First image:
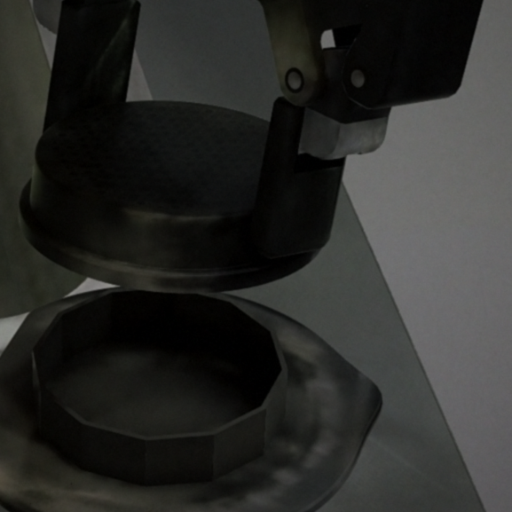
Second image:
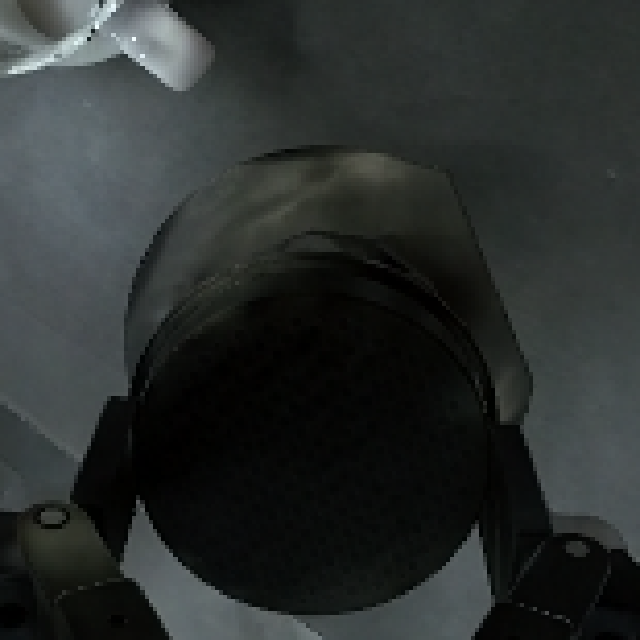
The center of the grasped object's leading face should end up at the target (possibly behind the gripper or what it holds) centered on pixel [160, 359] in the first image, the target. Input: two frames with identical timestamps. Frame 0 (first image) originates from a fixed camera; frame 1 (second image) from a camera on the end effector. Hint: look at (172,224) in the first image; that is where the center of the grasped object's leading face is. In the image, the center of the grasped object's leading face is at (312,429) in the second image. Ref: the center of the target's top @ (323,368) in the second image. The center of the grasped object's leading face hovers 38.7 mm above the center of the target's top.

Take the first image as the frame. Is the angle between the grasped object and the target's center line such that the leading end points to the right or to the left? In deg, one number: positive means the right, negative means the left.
-2
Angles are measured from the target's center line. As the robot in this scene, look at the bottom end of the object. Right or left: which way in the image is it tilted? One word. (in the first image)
left
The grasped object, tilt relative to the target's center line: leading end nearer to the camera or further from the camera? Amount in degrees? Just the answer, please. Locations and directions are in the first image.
nearer, 9°
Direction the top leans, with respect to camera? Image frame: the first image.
Away from the camera.
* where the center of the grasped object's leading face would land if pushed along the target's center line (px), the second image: (326,384)
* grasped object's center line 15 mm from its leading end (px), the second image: (312,461)
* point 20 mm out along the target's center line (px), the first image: (161,294)
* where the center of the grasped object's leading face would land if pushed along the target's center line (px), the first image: (168,351)
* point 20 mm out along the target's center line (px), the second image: (316,388)
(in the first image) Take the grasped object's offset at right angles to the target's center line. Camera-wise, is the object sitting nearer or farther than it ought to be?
farther
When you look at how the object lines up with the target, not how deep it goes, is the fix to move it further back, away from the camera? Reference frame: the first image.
No
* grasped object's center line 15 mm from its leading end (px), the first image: (176,167)
